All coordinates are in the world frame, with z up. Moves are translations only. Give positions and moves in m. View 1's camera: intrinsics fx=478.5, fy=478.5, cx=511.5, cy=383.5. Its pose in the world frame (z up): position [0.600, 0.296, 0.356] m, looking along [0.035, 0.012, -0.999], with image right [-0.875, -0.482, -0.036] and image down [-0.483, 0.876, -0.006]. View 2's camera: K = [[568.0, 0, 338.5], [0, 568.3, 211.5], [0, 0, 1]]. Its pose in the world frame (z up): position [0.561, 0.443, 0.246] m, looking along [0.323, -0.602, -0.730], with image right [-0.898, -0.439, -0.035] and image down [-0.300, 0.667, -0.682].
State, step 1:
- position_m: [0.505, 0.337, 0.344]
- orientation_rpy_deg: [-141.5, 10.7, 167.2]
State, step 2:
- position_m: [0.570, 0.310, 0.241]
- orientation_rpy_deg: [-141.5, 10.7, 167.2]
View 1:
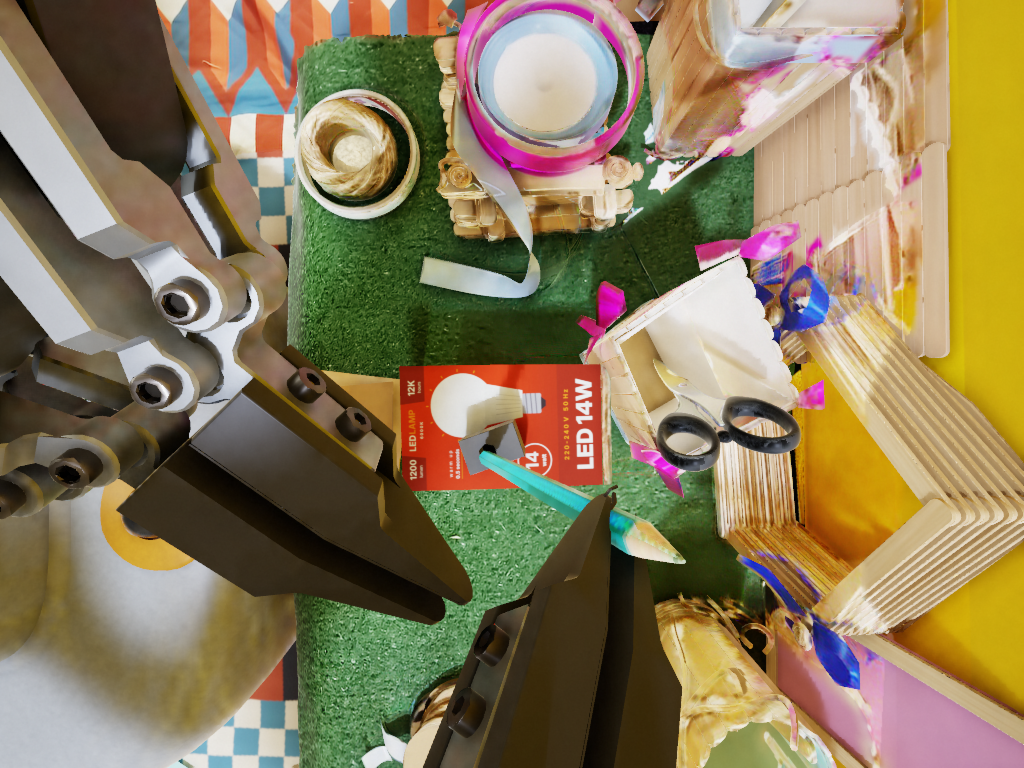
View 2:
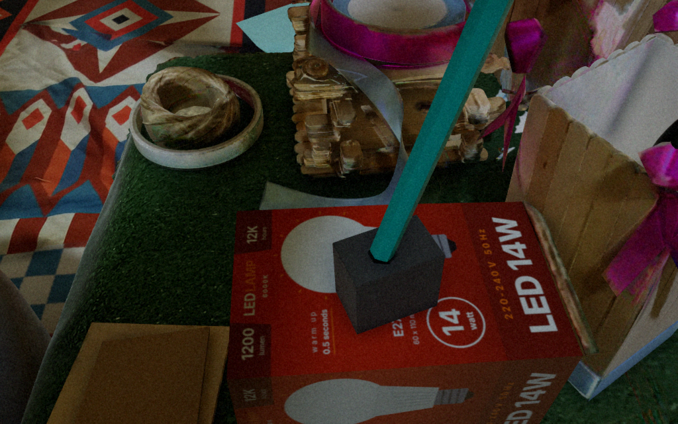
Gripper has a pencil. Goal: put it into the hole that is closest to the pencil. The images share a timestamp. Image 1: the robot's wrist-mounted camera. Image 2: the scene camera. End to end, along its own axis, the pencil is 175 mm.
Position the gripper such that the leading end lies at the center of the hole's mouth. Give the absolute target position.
[0.570, 0.308, 0.238]
